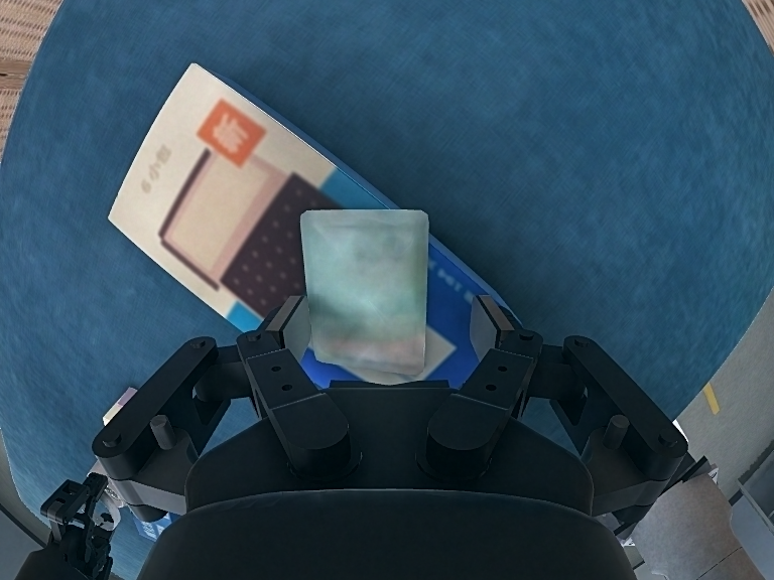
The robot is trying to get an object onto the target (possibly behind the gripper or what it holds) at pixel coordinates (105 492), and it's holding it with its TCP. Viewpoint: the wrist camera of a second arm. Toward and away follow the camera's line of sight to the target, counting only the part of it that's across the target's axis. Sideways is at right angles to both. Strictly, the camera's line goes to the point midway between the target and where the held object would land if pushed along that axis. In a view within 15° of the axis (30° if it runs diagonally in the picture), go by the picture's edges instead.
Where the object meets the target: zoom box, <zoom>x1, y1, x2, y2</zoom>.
<zoom>50, 440, 160, 550</zoom>
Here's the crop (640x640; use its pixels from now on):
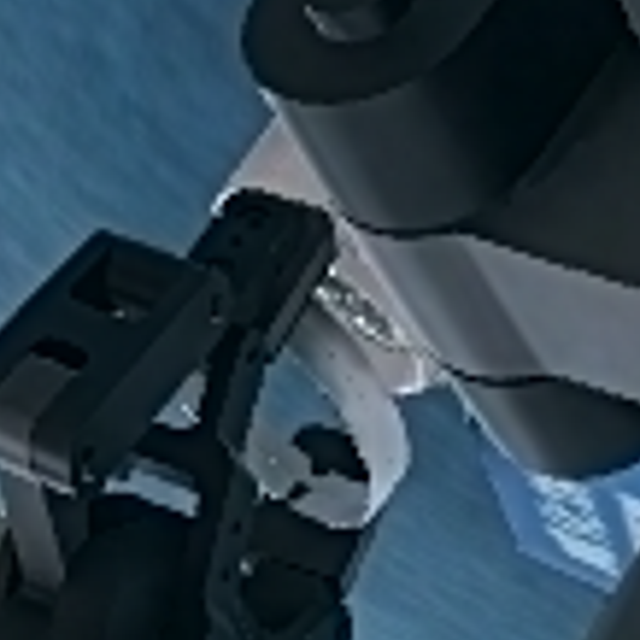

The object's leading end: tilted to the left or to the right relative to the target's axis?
right

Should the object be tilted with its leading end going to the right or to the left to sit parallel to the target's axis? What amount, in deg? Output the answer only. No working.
11° left

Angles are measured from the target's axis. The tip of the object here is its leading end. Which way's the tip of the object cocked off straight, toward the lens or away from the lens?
Away

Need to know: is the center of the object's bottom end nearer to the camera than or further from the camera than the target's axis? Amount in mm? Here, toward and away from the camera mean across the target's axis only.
Hard to tell from this view: somewhere between 11 mm nearer and 4 mm further. I'd look again from closer, or from another side.

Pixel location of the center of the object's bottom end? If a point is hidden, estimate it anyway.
(293, 366)

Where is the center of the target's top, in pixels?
(318, 308)

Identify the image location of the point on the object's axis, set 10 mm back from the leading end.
(263, 394)

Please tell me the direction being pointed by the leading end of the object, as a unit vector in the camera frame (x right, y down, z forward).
[0.01, -0.12, 0.99]

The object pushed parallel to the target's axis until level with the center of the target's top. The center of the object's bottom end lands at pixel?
(327, 312)
